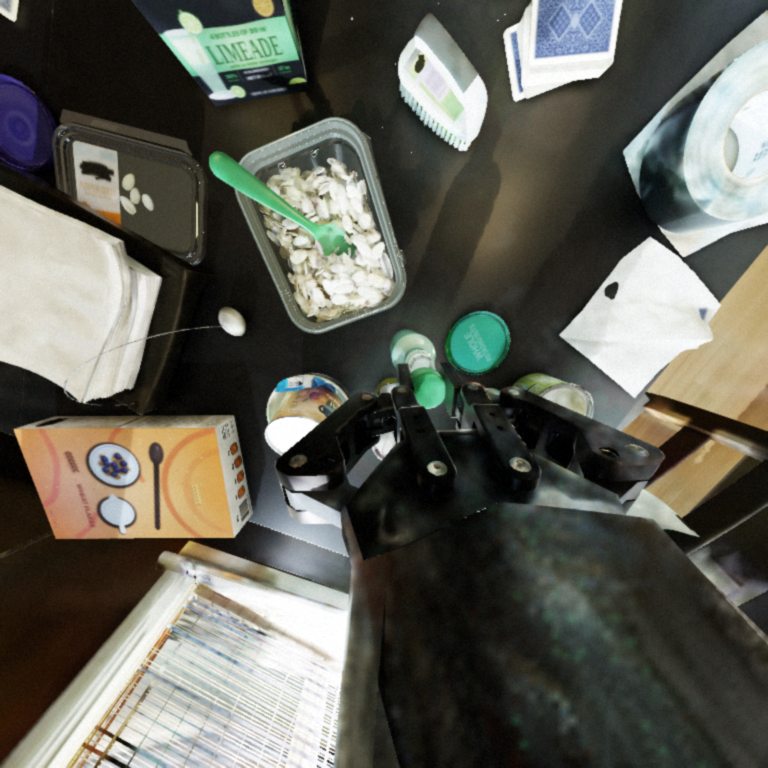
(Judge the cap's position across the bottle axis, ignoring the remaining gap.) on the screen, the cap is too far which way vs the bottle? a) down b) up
a

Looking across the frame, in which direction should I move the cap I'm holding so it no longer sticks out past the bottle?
To the right.

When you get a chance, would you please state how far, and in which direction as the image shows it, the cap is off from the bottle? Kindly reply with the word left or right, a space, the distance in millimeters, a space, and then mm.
left 3.9 mm
